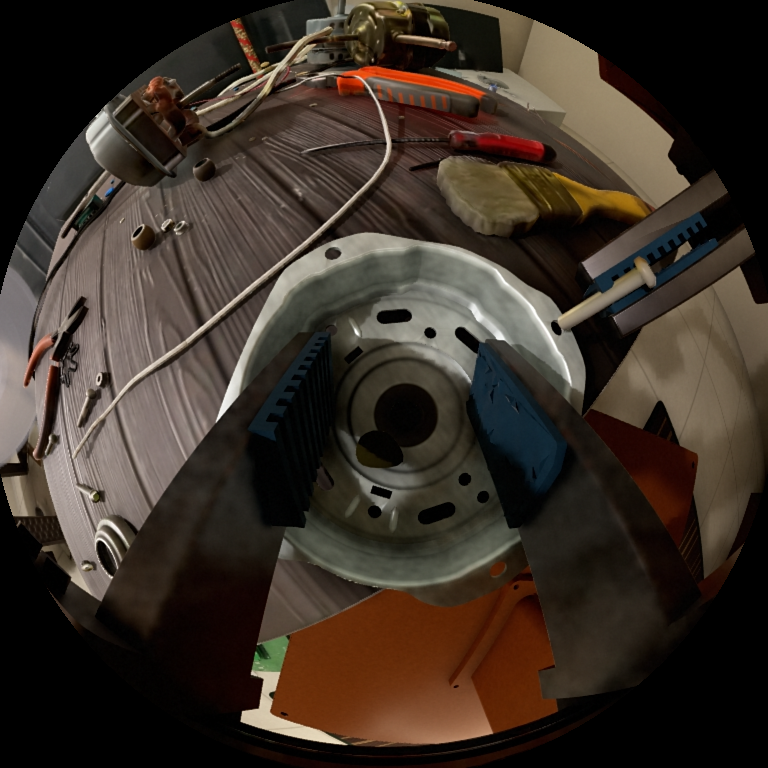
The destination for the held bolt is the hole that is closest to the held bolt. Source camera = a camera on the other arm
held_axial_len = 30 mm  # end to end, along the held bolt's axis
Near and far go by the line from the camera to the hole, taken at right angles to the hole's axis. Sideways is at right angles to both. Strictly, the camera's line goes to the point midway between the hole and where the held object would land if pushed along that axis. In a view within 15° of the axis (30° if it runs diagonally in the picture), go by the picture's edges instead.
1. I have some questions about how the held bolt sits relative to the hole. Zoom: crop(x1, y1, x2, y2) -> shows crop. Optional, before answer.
crop(520, 240, 660, 380)
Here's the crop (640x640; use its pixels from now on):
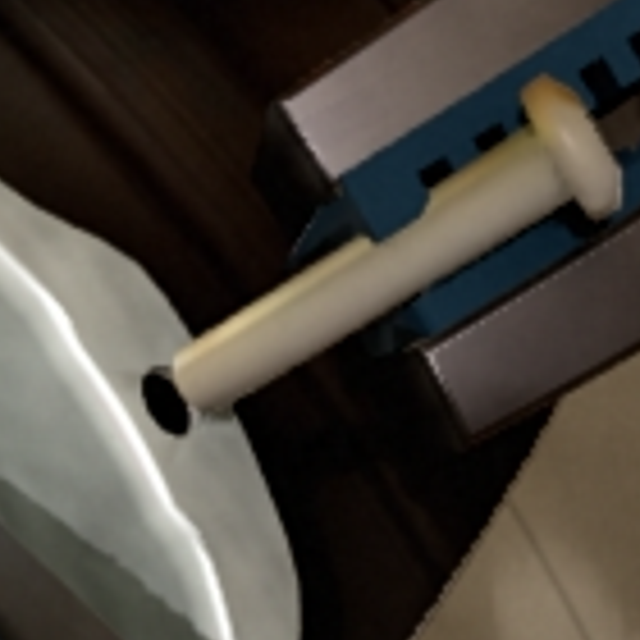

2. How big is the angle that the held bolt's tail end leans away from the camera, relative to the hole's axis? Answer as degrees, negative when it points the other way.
20

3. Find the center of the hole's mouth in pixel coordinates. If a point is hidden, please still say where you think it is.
(171, 400)

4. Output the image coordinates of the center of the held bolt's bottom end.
(187, 387)

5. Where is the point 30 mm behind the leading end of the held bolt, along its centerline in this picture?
(594, 132)

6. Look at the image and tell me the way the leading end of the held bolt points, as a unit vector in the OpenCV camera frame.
[-0.33, 0.30, 0.90]

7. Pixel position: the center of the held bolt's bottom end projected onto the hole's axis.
(188, 388)

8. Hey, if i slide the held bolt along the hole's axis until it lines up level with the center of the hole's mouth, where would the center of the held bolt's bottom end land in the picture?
(170, 399)
